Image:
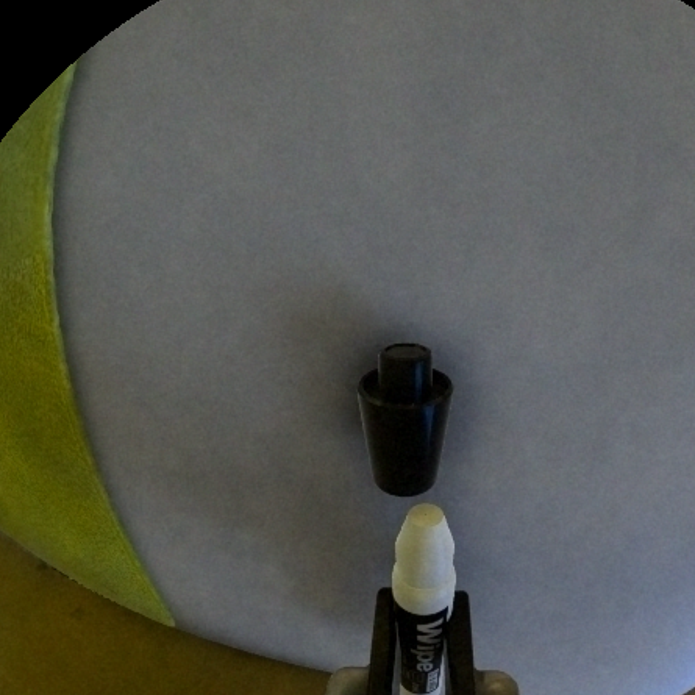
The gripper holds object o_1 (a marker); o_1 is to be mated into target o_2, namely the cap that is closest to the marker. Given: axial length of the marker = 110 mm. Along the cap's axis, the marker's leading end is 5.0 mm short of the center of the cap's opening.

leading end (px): (425,514)
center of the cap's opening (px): (404,473)
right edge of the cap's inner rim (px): (436,474)
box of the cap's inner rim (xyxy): [373, 454, 436, 495]
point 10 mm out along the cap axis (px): (404,504)
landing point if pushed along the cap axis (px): (426,498)
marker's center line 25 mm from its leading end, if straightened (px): (422,575)
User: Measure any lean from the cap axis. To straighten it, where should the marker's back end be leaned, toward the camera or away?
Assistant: It should be leaned away from the camera.
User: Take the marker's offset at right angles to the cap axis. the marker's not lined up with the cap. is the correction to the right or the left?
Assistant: to the left
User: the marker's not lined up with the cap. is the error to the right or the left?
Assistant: to the right
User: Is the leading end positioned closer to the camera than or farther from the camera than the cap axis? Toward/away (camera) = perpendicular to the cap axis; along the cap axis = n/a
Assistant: closer
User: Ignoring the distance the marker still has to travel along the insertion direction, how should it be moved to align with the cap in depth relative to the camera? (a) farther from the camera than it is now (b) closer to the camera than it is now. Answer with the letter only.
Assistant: a
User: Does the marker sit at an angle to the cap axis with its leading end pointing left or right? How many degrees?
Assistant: 1.0° left
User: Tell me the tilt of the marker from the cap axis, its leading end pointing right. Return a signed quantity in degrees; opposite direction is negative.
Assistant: -1.0
